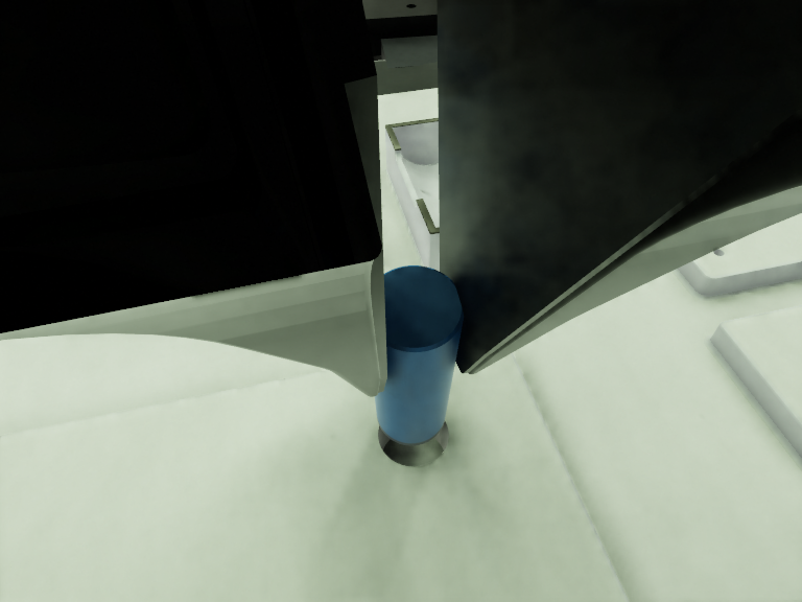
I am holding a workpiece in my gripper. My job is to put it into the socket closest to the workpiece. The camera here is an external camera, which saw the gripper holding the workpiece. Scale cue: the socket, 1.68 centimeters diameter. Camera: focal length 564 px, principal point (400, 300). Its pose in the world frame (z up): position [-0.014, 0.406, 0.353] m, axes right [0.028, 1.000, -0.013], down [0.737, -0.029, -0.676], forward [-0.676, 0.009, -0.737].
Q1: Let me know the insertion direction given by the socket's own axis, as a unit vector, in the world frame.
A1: [0.00, 0.00, -1.00]

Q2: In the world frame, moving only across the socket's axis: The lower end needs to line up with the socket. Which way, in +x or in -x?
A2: +x

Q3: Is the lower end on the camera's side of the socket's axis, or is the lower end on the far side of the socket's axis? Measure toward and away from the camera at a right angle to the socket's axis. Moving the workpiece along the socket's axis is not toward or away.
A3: Far side

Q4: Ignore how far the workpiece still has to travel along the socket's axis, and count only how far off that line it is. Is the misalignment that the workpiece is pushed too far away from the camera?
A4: Yes

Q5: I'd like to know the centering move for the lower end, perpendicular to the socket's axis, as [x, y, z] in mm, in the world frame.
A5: [2.0, 0.5, 0.0]

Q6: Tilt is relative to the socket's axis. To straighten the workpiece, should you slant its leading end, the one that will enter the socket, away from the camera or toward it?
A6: toward

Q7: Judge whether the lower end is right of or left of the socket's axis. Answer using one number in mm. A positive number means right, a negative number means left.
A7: -0.6

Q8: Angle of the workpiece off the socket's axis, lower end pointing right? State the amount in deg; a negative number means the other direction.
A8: -1

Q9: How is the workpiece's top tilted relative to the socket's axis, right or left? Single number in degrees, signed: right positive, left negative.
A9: 1

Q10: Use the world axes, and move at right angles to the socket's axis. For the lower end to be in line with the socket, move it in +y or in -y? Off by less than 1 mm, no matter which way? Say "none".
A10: none
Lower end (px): (411, 412)
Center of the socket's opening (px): (413, 433)
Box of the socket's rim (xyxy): [378, 403, 448, 465]
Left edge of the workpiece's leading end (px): (376, 412)
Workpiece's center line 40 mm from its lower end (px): (414, 333)
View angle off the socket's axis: 29 deg
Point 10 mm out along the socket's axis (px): (413, 411)

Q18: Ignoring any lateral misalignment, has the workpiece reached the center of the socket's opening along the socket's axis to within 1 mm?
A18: No
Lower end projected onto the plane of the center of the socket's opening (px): (411, 426)
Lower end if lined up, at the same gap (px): (413, 419)
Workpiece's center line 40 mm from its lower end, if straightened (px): (411, 296)
